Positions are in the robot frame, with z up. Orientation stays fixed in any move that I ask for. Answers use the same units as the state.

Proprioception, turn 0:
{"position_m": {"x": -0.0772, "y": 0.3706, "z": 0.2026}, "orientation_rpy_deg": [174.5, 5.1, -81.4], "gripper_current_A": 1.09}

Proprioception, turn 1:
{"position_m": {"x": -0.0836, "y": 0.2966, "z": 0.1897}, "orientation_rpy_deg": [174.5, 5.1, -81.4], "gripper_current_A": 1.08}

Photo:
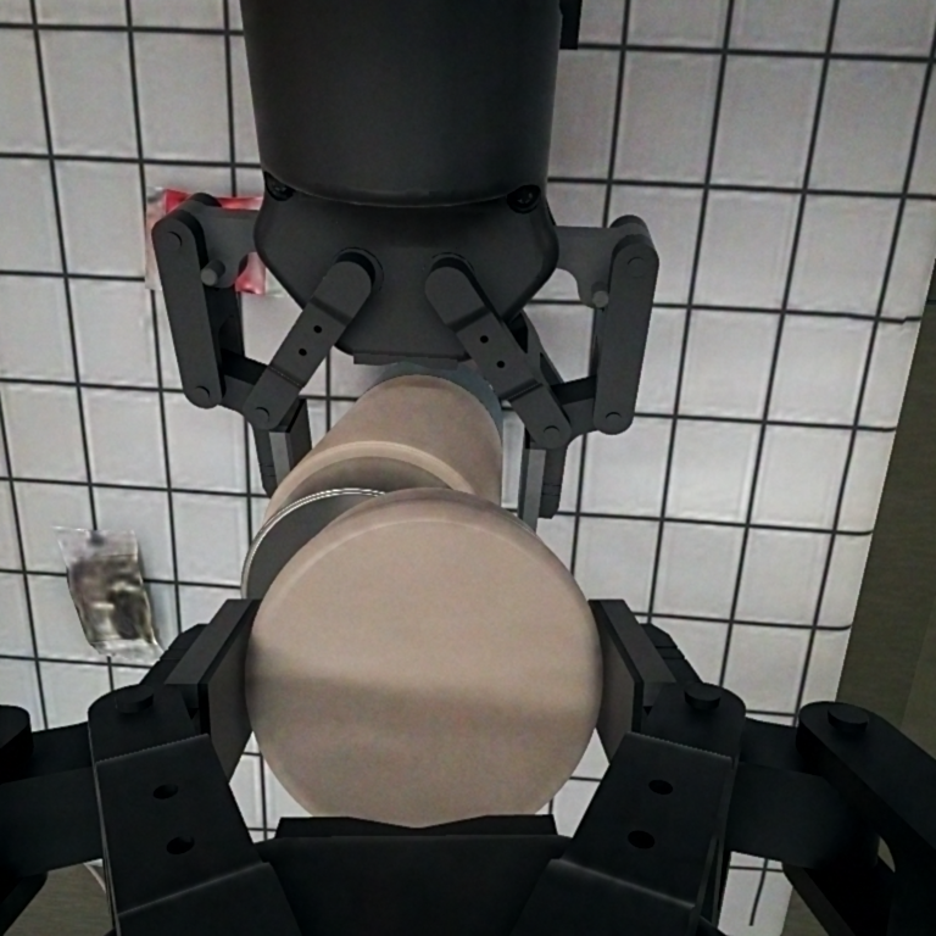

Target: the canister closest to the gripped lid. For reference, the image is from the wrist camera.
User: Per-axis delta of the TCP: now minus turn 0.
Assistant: {"x": -0.0064, "y": -0.0740, "z": -0.0129}
